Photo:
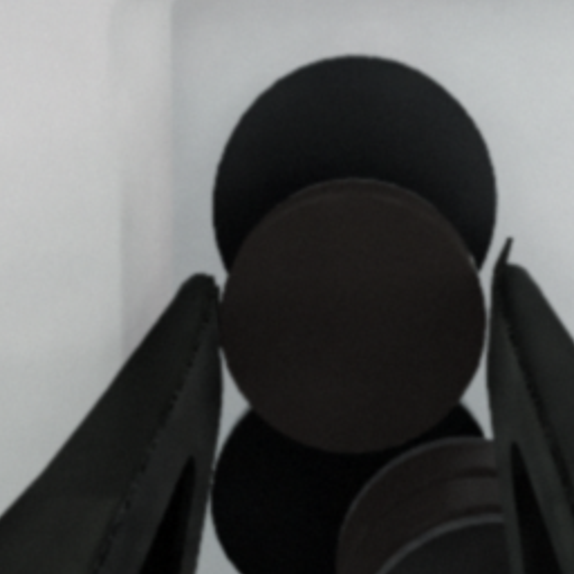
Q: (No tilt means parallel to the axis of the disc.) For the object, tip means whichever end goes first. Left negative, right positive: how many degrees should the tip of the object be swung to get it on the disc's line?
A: -5°
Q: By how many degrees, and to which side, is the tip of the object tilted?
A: 5° to the right
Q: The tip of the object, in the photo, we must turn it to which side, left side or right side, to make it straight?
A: left
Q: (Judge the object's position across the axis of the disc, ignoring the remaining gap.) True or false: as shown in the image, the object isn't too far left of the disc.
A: False
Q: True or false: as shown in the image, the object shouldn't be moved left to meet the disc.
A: True
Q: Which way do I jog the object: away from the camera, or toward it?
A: toward
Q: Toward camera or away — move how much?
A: 12.1 mm toward the camera.
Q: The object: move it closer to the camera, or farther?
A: Closer
